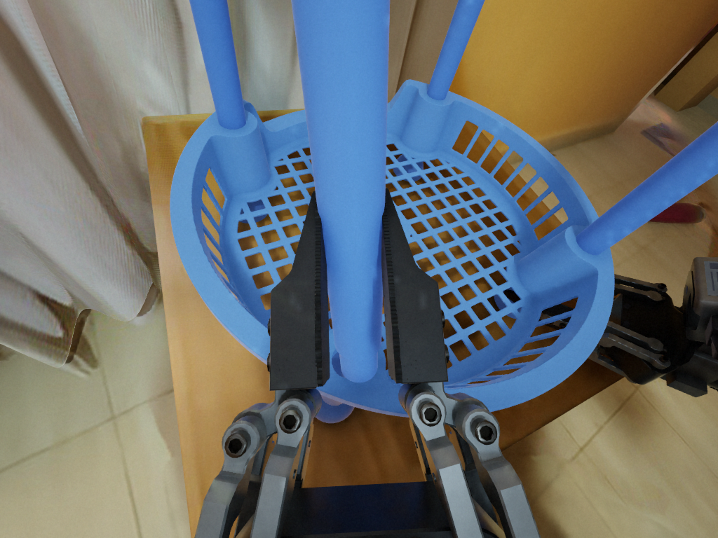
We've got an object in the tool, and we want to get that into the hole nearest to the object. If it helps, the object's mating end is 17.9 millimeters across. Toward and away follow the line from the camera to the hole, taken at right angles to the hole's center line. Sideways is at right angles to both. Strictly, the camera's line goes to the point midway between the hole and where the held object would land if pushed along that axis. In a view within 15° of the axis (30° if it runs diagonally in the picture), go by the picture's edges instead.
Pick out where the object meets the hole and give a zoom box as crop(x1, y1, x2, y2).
crop(290, 250, 490, 450)
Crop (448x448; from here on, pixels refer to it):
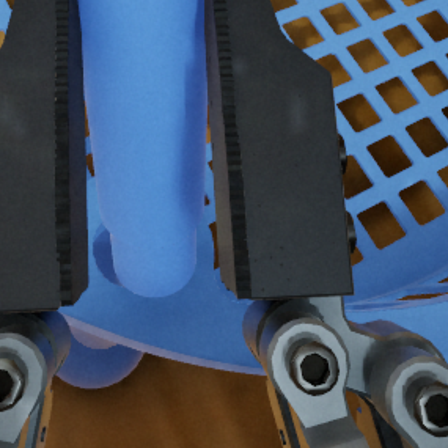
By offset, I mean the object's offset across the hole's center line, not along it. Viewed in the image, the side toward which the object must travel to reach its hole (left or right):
Left
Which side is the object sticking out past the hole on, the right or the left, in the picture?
right
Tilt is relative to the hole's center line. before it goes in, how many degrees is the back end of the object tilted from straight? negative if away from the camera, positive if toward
-12.4°
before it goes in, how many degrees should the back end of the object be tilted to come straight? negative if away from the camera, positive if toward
+12.4°
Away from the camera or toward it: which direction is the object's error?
Toward the camera.
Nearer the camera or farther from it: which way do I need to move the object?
Farther from it.
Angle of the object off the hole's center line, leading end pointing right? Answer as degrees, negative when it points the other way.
+18.9
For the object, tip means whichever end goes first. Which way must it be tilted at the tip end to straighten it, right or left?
left
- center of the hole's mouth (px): (133, 247)
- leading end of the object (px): (154, 262)
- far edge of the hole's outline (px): (152, 213)
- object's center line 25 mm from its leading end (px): (151, 188)
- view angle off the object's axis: 33.9 degrees
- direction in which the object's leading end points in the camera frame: [0.03, 0.79, 0.62]
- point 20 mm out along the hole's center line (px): (146, 220)
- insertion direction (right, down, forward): [-0.16, 0.53, 0.83]
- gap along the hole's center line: 8.6 mm
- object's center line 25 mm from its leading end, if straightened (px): (176, 228)
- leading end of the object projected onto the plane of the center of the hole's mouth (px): (148, 272)
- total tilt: 22.5 degrees
